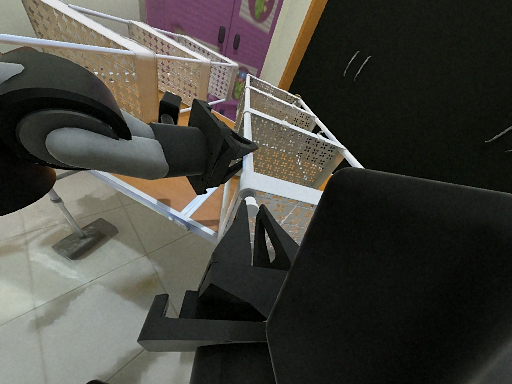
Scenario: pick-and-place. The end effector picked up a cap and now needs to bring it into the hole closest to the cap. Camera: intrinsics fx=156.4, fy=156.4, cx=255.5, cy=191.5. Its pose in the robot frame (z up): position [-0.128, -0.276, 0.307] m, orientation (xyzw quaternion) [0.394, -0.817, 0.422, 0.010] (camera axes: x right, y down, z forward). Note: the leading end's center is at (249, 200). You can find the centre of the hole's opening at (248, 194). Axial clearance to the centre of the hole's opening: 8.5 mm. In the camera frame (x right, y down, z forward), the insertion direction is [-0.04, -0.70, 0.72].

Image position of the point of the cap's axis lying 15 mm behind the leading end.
(249, 210)
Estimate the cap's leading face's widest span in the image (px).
12 px
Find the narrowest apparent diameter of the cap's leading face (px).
9 px
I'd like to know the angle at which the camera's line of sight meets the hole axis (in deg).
45°
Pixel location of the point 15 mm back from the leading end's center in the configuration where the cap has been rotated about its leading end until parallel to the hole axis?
(249, 211)
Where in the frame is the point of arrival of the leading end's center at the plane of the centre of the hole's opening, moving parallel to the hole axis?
(249, 195)
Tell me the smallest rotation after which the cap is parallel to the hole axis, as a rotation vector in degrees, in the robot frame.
[-5, -5, 1]
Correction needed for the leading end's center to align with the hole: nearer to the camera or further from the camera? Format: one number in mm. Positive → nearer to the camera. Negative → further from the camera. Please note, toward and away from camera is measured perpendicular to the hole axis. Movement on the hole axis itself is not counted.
+1
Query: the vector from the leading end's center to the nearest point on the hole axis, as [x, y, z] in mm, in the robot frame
[1.3, 1.3, 0.0]
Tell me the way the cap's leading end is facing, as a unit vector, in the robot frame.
[0.68, -0.72, -0.12]
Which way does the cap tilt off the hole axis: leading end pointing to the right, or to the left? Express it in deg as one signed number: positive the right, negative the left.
-1
